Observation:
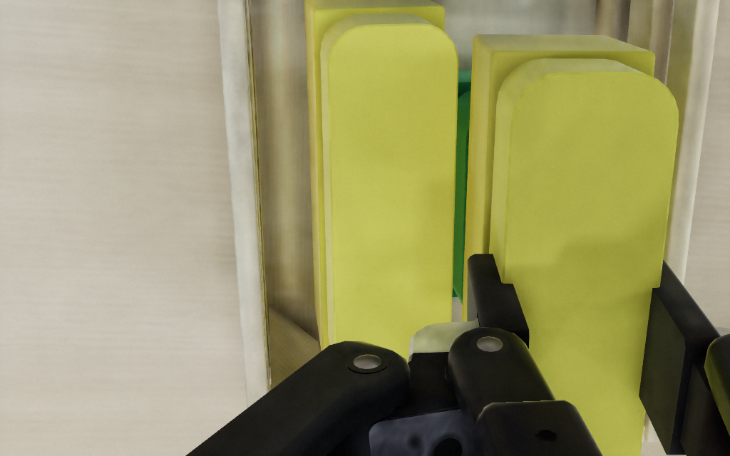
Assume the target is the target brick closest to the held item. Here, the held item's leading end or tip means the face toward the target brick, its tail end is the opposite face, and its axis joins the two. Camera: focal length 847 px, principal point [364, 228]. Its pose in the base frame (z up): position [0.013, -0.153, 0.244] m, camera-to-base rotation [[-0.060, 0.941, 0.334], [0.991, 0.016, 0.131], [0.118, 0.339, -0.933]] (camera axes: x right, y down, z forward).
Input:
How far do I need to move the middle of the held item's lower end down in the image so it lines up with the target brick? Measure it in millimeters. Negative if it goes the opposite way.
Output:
-0.2

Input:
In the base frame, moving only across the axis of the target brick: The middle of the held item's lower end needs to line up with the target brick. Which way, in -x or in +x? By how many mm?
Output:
-x, 0.2 mm

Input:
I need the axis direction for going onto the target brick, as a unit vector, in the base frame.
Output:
[0.00, 0.00, -1.00]

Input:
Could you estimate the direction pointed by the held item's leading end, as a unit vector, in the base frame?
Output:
[0.03, 0.15, -0.99]

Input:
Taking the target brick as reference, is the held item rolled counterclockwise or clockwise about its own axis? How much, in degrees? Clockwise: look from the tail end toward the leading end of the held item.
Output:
Clockwise, 1 deg

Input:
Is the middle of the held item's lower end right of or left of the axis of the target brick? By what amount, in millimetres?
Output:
Right, 0.2 mm

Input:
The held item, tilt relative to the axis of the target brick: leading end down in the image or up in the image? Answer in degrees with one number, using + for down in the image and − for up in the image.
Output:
2

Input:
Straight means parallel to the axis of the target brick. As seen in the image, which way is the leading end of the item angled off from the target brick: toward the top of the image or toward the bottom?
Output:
bottom

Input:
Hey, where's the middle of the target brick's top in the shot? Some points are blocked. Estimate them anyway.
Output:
[518, 218]

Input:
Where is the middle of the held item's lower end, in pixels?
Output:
[528, 229]

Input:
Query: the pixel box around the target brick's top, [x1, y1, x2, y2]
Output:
[460, 101, 578, 324]

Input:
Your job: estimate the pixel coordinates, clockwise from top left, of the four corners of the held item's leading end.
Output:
[473, 34], [608, 34], [576, 400], [458, 398]

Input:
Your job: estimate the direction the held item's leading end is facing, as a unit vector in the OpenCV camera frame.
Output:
[0.03, -0.30, 0.95]

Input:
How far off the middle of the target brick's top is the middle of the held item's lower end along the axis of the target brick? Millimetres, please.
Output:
7.7 mm

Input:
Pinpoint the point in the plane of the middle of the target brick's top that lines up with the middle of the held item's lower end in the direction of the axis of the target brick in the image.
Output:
[519, 218]

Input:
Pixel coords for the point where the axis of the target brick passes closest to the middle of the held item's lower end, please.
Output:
[527, 228]

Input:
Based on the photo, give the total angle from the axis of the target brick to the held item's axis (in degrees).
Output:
9 deg
